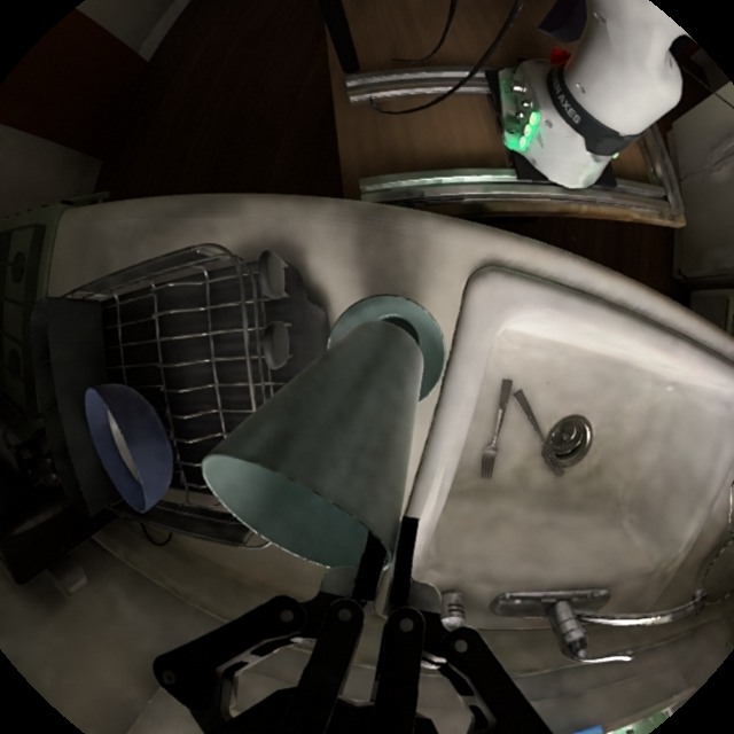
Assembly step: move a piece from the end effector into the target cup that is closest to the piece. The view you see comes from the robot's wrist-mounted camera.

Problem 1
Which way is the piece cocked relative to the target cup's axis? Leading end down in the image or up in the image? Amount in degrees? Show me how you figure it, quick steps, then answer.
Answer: Leading end at (382, 356)
50 mm back along its center line: (355, 405)
If it were straight, that would be at (373, 367)
The difference has a component of 40.6 px down in the image
At about 1.83 px/mm, that's 40.6 / 1.83 = 22.2 mm
Its rear end leans asin(22.2 / 50) = 26° that way, so its leading end points up in the image
=> up, 26°

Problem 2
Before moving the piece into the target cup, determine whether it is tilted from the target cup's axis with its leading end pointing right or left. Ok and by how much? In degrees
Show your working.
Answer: Leading end at (382, 356)
50 mm back along its center line: (355, 405)
If it were straight, that would be at (373, 367)
The difference has a component of 20.5 px left
At about 1.85 px/mm, that's 20.5 / 1.85 = 11.1 mm
Its rear end leans asin(11.1 / 50) = 13° that way, so its leading end points right
=> right, 13°

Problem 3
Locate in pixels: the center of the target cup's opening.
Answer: (385, 354)

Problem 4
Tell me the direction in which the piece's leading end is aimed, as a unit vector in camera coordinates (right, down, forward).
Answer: [0.34, -0.56, 0.75]

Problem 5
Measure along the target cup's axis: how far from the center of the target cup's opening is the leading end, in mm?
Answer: Unclear from nearly end-on: about 0 to 23 mm. A look from the side would settle it.

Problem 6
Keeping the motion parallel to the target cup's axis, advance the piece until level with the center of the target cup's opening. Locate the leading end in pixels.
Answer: (384, 353)
